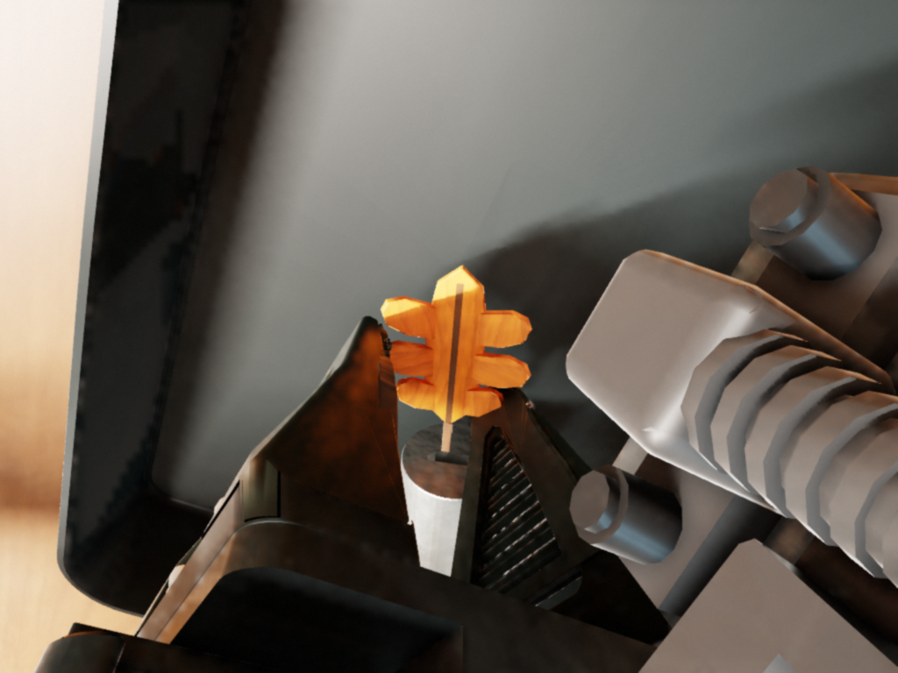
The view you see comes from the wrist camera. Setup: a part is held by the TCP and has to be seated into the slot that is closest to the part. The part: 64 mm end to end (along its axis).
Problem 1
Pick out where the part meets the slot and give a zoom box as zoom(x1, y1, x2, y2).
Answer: zoom(340, 280, 540, 480)
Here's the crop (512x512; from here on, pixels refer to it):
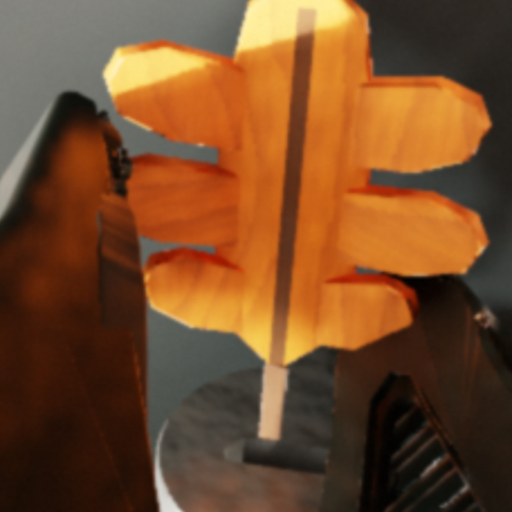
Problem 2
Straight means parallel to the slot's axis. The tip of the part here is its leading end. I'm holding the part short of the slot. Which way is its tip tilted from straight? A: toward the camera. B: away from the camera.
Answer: B
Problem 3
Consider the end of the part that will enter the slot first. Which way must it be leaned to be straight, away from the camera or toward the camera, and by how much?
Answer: Toward the camera, 9°
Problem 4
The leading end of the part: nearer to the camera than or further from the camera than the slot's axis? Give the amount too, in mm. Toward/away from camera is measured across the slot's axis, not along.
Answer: 0.3 mm further
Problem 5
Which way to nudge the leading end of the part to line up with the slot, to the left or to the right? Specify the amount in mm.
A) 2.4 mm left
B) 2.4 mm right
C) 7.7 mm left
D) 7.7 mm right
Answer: B
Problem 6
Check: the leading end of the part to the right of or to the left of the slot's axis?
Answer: left
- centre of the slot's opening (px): (290, 456)
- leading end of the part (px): (270, 433)
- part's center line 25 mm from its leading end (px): (283, 283)
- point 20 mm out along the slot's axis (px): (306, 320)
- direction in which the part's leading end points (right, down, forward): [-0.06, 0.72, 0.69]
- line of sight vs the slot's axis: 44°
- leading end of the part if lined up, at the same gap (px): (292, 437)
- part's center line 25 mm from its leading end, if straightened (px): (289, 256)
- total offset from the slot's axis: 2.4 mm
